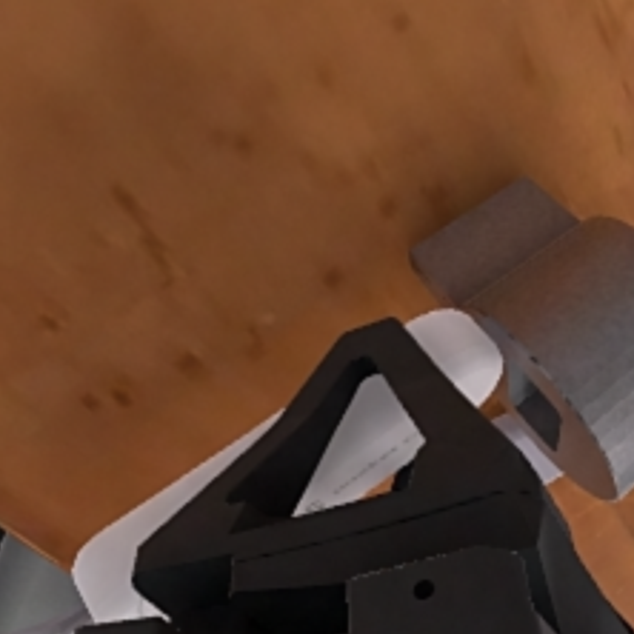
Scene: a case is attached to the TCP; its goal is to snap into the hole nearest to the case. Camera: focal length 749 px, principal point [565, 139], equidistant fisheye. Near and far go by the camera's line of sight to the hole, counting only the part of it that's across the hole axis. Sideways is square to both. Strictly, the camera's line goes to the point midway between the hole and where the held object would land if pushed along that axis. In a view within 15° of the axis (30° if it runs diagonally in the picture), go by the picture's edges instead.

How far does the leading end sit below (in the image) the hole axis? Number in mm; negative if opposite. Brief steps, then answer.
Leading end at [486, 338], hole at [533, 408]
Gap along the axis ≈ 1.3 mm
Pushed straight in, it lands at [490, 335]
Its miss has a component of 83.8 px toward the top of the picture
Scale that way ≈ 3.95 px/mm
Offset = 83.8 / 3.95 = 21.2 mm
Final answer: -21.2

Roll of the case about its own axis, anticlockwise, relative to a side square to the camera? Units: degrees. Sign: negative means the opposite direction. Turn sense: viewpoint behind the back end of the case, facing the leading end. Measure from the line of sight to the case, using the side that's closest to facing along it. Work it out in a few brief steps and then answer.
Across its leading end, its midline runs from [466, 316] to [507, 360]
Square to the camera, that would run from [466, 312] to [506, 363]
So it's rolled about 21° anticlockwise
Final answer: 21

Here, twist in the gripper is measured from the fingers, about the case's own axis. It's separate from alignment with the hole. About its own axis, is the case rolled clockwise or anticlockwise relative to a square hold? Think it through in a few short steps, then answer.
Across its leading end, its midline runs from [466, 316] to [507, 360]
Square in the fingers, that would run from [469, 325] to [504, 351]
So it's rolled about 29° clockwise
Final answer: Clockwise

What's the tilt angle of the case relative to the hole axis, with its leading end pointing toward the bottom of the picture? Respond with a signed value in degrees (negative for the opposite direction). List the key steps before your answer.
Leading end at [486, 338]
50 mm back along its center line: [320, 459]
If it were straight, that would be at [317, 454]
The difference has a component of 5.1 px toward the bottom of the picture
At about 4.32 px/mm, that's 5.1 / 4.32 = 1.2 mm
Its back end leans asin(1.2 / 50) = 1° that way, so its leading end points toward the top of the picture
Final answer: -1
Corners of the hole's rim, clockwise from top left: [506, 352], [562, 415], [556, 455], [508, 402]
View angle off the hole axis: 78 deg
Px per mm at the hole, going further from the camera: 0.8
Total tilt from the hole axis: 2 deg
